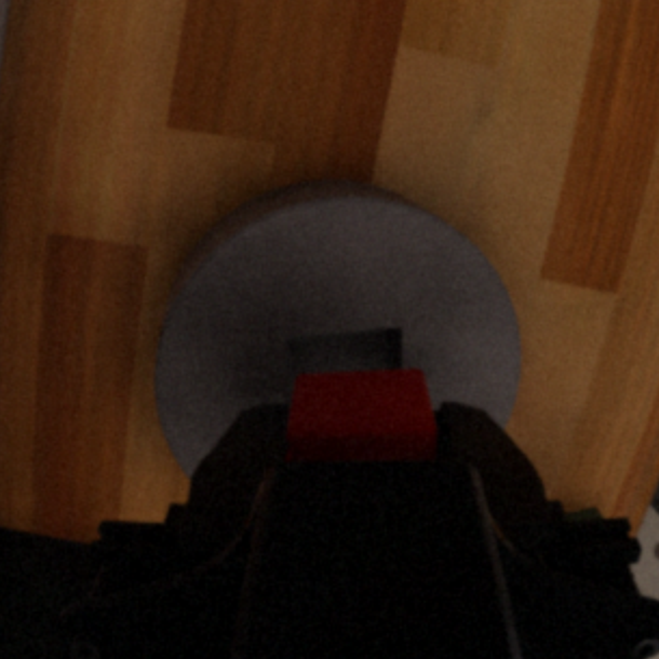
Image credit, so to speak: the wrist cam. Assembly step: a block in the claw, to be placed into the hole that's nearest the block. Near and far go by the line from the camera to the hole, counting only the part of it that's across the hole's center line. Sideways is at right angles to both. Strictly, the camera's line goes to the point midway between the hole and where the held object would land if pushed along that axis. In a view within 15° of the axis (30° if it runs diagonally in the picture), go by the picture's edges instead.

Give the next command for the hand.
Tilt the block's rear end 11° right, pivoting on its leading end. Then push it straight in.
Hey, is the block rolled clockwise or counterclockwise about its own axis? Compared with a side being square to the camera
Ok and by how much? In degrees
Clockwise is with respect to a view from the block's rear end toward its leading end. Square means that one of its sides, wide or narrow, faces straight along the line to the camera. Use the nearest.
counterclockwise, 2°
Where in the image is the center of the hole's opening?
(345, 385)
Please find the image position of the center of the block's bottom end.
(361, 424)
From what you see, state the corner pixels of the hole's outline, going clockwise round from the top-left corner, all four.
(284, 337), (401, 327), (401, 430), (290, 442)
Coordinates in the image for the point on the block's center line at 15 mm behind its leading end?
(362, 457)
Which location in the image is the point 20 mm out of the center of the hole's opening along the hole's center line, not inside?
(359, 419)
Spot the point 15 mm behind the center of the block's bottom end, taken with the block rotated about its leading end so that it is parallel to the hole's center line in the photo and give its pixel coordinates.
(374, 454)
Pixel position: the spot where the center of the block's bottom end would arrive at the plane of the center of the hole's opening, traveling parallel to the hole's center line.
(346, 387)
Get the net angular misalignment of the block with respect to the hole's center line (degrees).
11°
